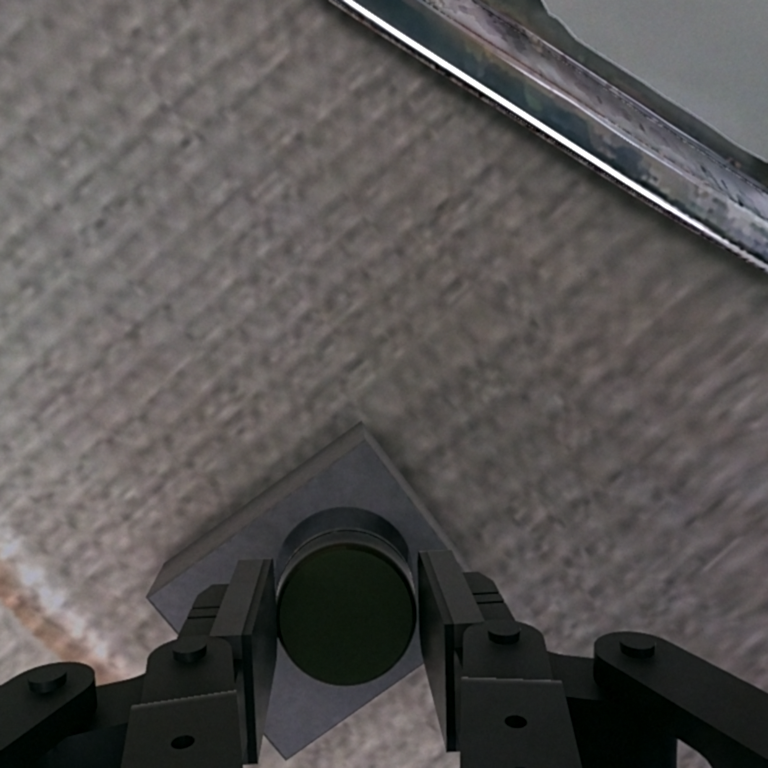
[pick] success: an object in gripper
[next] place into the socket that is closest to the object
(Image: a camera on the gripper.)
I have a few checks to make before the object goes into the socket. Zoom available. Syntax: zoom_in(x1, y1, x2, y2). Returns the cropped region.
zoom_in(140, 380, 480, 720)
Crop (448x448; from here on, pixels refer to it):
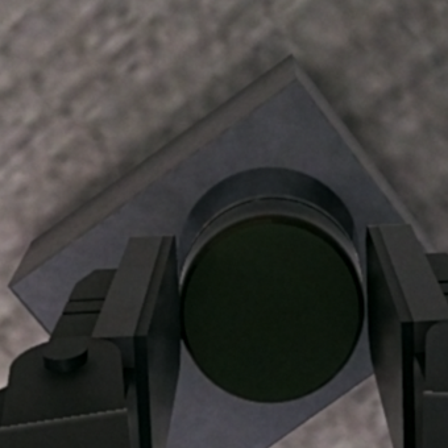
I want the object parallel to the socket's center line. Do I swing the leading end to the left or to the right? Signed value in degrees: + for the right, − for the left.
-1
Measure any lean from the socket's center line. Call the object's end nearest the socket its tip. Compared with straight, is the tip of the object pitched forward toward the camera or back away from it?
The tip is pitched back away from the camera.
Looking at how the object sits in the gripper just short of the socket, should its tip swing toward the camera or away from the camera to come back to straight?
Its tip should swing 11° toward the camera.
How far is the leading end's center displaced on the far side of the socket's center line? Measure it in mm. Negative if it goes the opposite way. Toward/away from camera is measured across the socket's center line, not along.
-3.2
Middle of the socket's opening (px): (269, 254)
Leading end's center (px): (271, 283)
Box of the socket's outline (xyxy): [178, 167, 359, 338]
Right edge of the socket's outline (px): (359, 247)
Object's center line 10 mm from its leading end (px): (271, 298)
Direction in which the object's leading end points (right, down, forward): [-0.05, 0.04, 1.00]
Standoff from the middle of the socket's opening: 20.1 mm
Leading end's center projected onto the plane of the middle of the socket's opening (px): (269, 238)
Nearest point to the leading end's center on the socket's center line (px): (271, 300)
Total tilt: 11°
